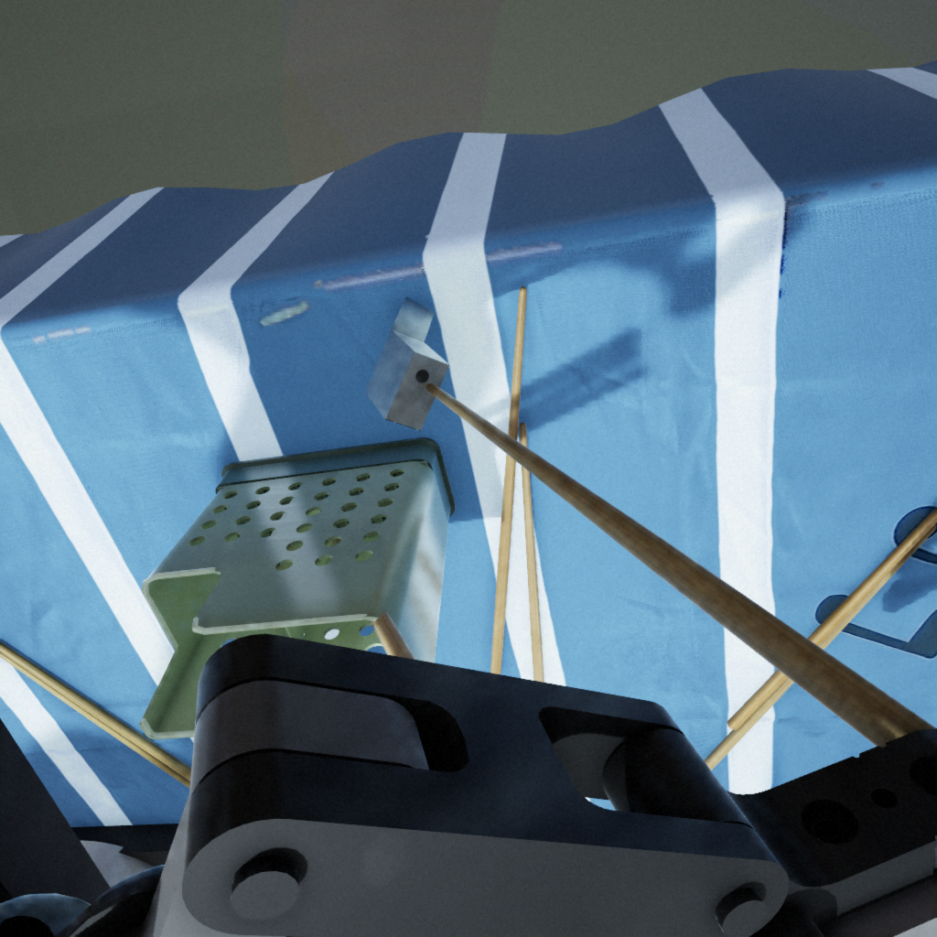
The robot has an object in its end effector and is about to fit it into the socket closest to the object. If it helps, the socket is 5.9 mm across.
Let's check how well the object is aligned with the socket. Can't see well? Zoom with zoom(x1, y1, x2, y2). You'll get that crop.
zoom(380, 340, 480, 440)
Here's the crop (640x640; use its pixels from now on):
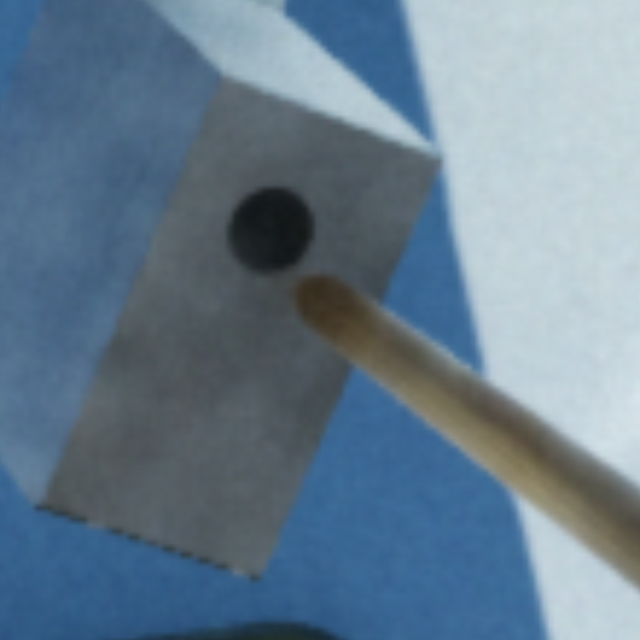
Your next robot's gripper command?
Swing the object's rear end 2 deg left and 3 deg down in the image, pivoting on its leading end. Move the object 2.0 mm left and 3.7 mm up in the image. Then slide it straight in.
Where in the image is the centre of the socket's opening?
(270, 230)
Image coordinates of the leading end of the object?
(311, 292)
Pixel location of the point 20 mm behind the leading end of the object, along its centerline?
(418, 372)
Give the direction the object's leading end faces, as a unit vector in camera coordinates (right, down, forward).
[-0.38, -0.34, 0.86]
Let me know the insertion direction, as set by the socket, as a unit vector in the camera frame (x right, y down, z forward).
[-0.34, -0.40, 0.85]
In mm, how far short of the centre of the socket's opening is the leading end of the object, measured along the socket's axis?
2.4 mm
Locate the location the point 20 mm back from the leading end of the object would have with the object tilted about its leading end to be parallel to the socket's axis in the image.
(406, 391)
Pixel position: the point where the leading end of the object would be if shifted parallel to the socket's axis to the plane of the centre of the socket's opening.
(300, 281)
